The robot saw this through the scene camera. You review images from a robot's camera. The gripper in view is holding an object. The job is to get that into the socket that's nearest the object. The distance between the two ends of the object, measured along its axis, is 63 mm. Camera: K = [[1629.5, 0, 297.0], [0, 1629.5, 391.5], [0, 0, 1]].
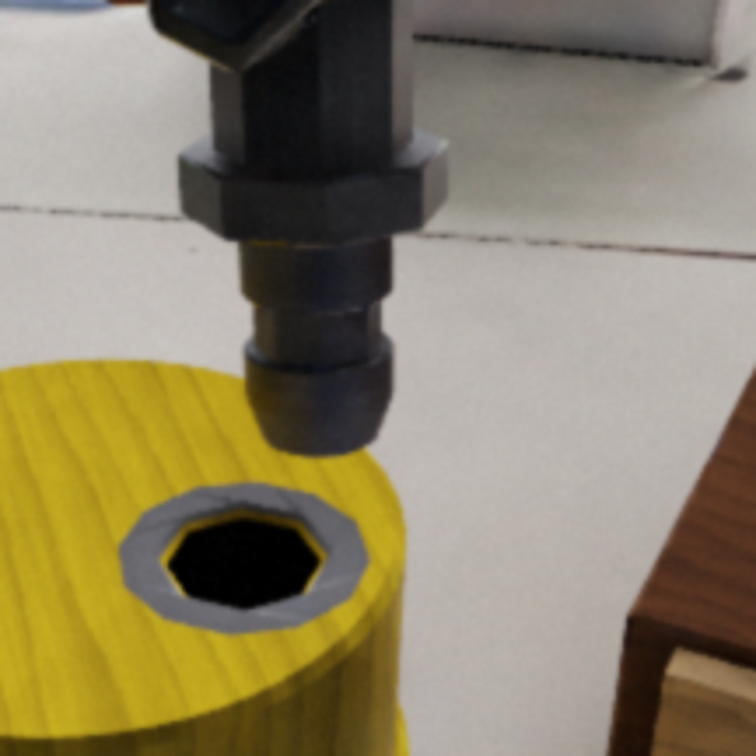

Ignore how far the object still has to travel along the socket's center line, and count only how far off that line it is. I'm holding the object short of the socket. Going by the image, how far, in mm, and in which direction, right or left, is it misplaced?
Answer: 6.5 mm, right

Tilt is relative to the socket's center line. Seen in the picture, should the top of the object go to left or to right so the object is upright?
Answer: right

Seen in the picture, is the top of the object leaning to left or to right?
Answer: left

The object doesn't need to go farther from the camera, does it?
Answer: Yes, it does.

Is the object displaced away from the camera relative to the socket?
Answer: No

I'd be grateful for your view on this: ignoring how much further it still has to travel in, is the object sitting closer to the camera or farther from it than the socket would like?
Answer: closer

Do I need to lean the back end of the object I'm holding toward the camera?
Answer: Yes.

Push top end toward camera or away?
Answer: toward

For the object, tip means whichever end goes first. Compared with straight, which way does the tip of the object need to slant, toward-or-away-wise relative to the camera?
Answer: Away from the camera
